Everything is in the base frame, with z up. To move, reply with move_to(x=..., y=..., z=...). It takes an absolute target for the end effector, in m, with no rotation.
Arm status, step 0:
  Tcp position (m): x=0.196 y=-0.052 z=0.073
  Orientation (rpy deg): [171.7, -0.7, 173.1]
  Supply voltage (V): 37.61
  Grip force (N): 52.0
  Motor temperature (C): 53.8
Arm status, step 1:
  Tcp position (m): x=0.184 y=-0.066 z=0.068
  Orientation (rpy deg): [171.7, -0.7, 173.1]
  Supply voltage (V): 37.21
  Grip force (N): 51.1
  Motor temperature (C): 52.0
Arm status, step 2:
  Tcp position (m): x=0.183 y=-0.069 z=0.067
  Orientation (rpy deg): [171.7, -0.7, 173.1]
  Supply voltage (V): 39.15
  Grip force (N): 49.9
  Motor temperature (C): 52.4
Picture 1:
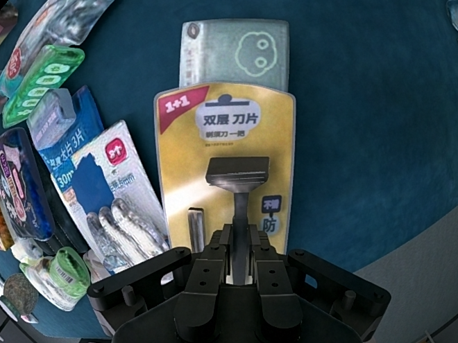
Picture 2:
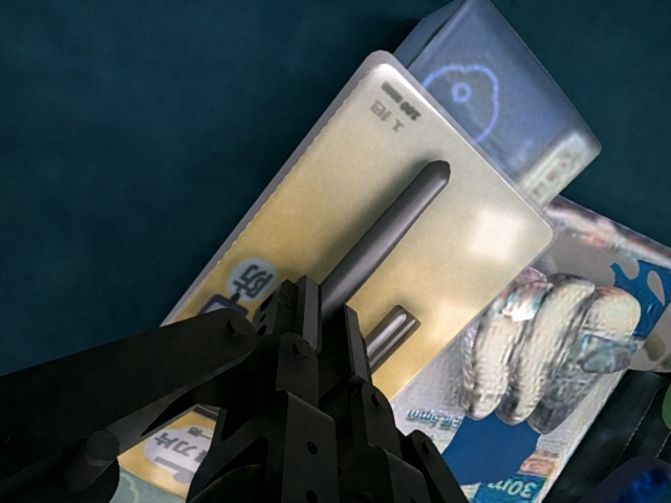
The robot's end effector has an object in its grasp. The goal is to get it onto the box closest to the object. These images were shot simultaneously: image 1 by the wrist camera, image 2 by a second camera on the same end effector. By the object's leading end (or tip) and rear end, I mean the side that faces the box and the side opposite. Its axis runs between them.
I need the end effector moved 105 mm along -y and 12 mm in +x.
move_to(x=0.195, y=-0.174, z=0.067)
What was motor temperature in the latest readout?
52.4 C
